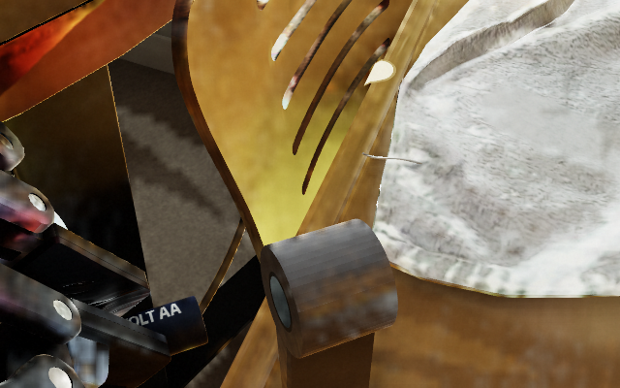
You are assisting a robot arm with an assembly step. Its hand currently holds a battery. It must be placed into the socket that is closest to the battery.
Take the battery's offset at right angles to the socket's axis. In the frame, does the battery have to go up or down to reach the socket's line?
It has to go down in the frame.
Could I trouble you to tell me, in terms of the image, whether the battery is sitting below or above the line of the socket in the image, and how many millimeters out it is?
Above, 2 mm
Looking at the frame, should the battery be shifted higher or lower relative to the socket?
Lower
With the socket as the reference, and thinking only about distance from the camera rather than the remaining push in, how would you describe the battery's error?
Further from the camera than the target
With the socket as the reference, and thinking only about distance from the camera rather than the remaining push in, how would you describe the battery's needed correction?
Closer to the camera
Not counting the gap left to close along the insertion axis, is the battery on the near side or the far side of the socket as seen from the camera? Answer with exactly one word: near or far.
far
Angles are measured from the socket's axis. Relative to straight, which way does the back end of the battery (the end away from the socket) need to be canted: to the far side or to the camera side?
Camera side
